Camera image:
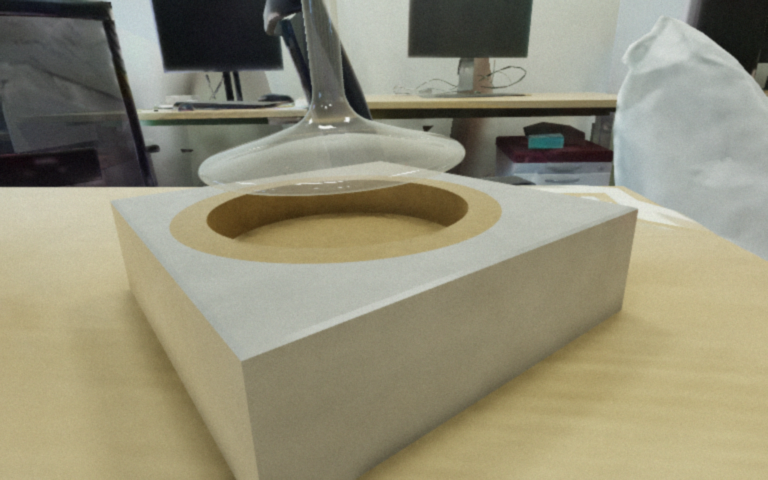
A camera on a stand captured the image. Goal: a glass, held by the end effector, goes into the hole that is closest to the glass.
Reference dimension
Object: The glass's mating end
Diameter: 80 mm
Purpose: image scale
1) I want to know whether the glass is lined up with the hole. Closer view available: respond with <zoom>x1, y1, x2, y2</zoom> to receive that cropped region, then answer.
<zoom>130, 0, 570, 440</zoom>
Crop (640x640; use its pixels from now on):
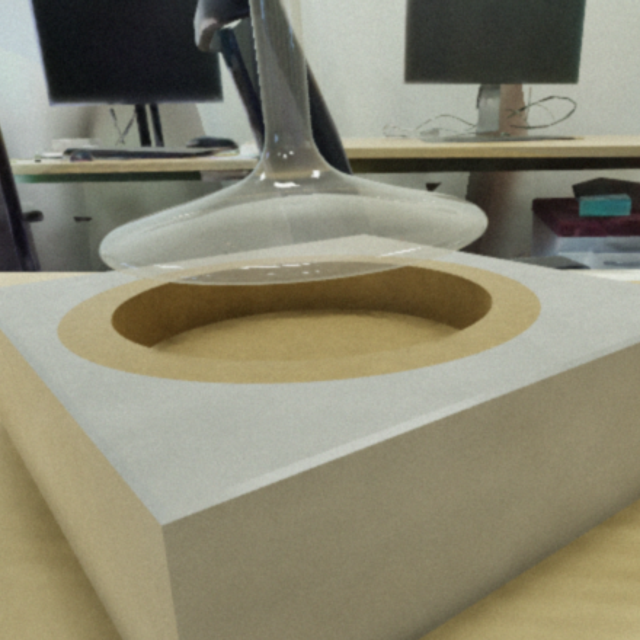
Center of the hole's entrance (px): [306, 297]
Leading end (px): [298, 230]
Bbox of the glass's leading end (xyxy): [101, 197, 486, 286]
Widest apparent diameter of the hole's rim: 381 px
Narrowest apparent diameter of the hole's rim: 97 px
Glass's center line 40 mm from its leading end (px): [277, 22]
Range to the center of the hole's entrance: 14.3 cm
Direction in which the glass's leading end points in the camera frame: [0.06, 0.92, 0.39]
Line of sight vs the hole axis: 76°
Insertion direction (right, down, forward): [0.02, 0.95, 0.33]
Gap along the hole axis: 15 mm
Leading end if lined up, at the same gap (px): [302, 231]
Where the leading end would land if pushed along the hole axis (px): [301, 297]

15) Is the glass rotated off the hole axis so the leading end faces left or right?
Right

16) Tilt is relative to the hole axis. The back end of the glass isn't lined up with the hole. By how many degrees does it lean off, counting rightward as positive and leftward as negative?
-2°

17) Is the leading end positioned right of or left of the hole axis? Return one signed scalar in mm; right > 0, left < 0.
-1

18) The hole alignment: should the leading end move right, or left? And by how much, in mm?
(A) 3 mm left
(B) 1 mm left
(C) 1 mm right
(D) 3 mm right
C

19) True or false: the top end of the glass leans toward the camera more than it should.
True
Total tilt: 4°
